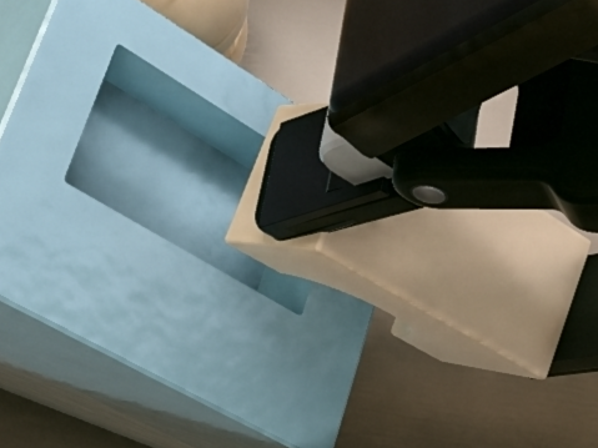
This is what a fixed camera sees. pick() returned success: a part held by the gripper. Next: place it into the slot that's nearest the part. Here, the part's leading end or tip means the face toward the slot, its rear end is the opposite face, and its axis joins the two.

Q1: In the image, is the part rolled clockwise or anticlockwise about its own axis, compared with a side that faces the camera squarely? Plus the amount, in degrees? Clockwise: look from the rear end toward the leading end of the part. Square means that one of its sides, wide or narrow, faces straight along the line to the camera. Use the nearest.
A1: 21 degrees clockwise
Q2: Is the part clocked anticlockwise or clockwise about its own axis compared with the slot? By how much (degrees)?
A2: 1 degree anticlockwise
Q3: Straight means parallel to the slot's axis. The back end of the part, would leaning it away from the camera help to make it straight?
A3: Yes
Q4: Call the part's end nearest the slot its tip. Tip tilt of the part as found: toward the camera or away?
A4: As found, the tip is tilted 4° away from the camera.
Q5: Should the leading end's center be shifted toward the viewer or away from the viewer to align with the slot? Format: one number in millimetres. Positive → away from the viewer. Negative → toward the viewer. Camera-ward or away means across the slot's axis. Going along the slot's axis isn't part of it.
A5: -25.9
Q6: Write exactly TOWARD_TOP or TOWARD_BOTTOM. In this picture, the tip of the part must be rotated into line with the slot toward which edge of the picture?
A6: TOWARD_BOTTOM
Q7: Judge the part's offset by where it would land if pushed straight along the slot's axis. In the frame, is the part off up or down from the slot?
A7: down
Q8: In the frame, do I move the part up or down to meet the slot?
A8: up
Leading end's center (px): [362, 237]
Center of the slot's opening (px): [212, 183]
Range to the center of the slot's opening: 27.6 cm
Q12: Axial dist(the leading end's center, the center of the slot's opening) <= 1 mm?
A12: No
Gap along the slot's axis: 13.0 mm
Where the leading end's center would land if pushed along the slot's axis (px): [319, 241]
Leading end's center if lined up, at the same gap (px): [252, 177]
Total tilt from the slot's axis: 7 degrees
